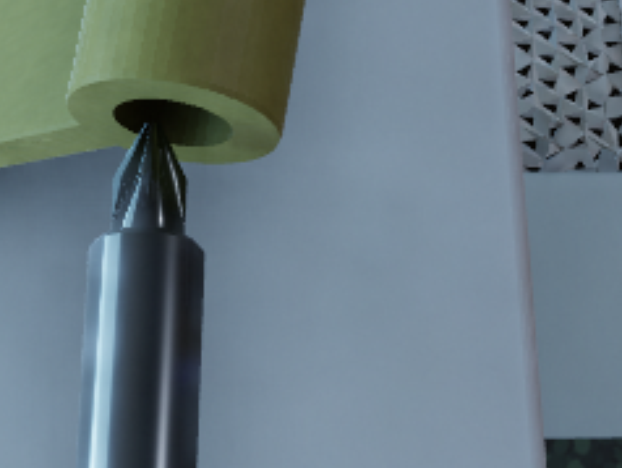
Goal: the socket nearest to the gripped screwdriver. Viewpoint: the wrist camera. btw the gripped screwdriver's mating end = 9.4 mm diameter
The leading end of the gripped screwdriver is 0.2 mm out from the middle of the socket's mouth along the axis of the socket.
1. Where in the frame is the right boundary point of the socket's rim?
[233, 134]
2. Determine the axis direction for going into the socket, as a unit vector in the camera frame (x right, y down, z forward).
[0.18, -0.94, 0.30]
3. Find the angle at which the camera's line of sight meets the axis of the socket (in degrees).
69 deg
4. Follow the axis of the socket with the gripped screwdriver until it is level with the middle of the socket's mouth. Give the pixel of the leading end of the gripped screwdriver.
[153, 121]
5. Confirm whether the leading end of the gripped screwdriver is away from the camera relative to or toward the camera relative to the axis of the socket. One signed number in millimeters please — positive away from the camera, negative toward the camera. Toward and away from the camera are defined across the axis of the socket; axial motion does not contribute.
0.4
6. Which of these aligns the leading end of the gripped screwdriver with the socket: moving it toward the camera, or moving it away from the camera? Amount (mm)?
toward, 0.4 mm
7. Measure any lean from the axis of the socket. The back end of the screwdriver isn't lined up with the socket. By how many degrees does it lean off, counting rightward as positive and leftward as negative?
+7°
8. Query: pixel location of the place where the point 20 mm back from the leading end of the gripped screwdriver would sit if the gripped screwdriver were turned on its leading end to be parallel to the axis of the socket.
[109, 354]
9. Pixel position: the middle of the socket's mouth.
[172, 123]
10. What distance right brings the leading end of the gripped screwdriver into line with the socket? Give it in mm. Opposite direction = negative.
1.6
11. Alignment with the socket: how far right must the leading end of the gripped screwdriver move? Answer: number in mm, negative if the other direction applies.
1.6
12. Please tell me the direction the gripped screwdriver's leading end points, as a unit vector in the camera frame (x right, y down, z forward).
[0.05, -0.92, 0.38]
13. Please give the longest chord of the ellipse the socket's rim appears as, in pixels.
122 px
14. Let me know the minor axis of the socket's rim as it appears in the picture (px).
43 px
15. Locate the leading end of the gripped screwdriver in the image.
[153, 123]
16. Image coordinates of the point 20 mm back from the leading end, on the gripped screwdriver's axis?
[141, 352]
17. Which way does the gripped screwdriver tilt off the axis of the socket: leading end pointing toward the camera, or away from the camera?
away
